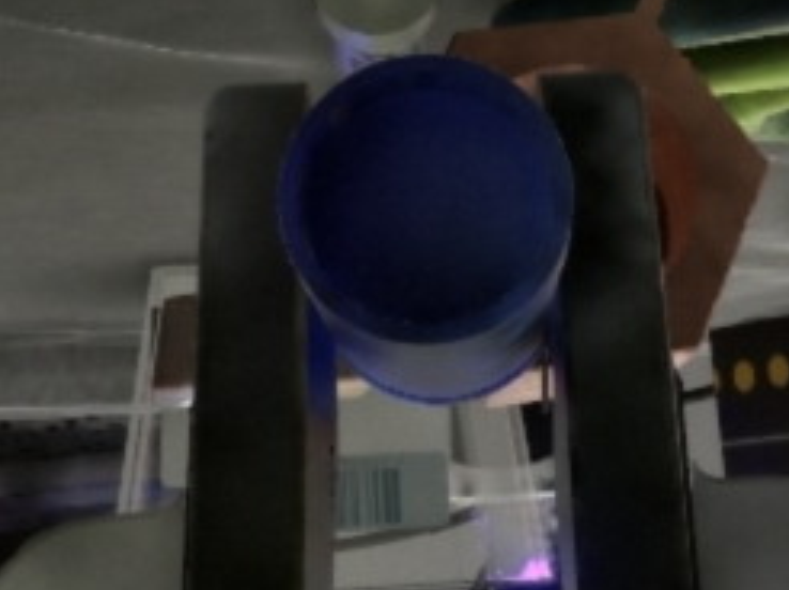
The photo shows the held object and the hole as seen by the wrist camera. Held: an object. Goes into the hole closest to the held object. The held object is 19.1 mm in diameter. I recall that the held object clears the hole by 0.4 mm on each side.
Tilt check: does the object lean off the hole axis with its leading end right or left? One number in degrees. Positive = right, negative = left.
1
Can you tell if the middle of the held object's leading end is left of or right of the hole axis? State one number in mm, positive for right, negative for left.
-10.5
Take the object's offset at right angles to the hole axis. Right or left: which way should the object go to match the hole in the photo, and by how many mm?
Right, 10.5 mm
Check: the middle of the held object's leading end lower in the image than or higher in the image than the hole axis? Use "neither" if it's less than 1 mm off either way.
Lower
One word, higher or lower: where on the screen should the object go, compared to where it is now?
higher
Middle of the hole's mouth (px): (574, 186)
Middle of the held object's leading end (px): (440, 279)
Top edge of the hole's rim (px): (574, 64)
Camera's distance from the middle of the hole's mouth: 15.2 cm
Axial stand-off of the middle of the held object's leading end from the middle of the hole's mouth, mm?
Can't tell exactly from nearly end-on: about 0 to 12 mm. A look from the side would settle it.
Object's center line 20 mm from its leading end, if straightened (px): (440, 238)
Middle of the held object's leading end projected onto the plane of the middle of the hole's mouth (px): (440, 284)
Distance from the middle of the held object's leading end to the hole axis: 13.1 mm
